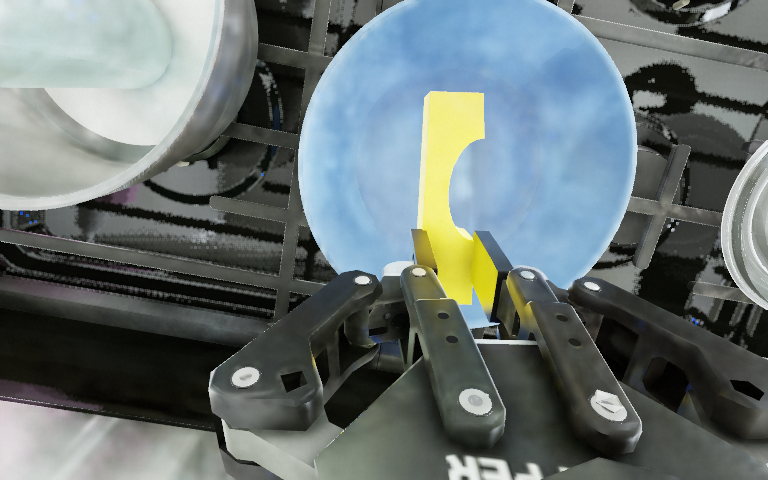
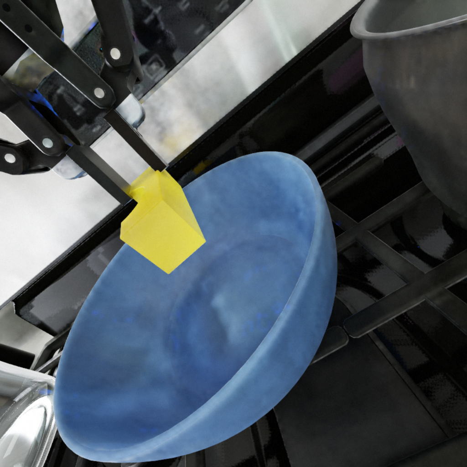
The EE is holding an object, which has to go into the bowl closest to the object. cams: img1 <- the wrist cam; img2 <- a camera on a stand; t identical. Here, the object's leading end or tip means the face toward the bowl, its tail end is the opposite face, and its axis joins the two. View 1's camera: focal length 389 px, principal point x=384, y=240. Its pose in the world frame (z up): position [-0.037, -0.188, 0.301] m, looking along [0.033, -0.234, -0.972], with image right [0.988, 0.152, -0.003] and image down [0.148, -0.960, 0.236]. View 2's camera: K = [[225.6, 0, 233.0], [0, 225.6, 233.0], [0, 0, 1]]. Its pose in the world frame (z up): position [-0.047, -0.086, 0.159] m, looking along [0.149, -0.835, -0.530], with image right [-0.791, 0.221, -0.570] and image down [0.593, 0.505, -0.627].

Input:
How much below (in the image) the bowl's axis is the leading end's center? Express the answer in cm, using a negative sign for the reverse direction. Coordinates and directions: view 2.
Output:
-1.46
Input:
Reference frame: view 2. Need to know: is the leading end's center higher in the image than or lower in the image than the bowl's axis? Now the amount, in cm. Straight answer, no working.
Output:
1.46 cm higher
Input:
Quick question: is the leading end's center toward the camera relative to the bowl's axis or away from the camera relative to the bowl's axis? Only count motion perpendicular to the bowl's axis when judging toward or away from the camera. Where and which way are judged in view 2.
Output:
away
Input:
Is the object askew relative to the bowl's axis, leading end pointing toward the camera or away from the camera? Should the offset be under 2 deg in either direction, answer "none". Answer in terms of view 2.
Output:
none
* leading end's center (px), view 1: x=443, y=197
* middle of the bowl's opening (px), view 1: x=466, y=173
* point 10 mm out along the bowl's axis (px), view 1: x=470, y=175
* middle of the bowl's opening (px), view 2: x=172, y=251
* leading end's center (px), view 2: x=175, y=219
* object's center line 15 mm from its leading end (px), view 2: x=155, y=201
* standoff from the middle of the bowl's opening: 0.91 cm
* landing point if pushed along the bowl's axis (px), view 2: x=185, y=229
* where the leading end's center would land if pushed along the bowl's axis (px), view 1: x=440, y=194
